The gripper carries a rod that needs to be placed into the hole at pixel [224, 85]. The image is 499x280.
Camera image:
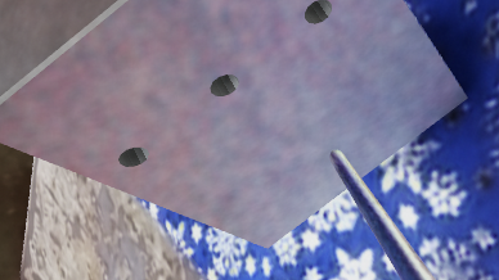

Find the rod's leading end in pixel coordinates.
(332, 150)

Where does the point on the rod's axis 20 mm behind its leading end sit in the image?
(394, 244)

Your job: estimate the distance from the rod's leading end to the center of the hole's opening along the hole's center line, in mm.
22.3 mm

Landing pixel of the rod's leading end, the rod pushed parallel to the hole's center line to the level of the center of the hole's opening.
(273, 57)

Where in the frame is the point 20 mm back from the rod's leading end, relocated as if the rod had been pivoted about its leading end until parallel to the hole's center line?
(390, 243)

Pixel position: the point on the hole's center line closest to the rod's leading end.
(280, 180)

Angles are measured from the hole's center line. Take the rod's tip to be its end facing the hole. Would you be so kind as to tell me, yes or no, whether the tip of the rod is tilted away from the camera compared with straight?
No

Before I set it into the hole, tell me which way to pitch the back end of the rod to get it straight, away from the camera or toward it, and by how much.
Toward the camera by 4.5°

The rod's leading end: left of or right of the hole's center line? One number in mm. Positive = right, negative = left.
9.9

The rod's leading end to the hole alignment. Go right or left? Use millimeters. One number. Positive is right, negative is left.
-9.9
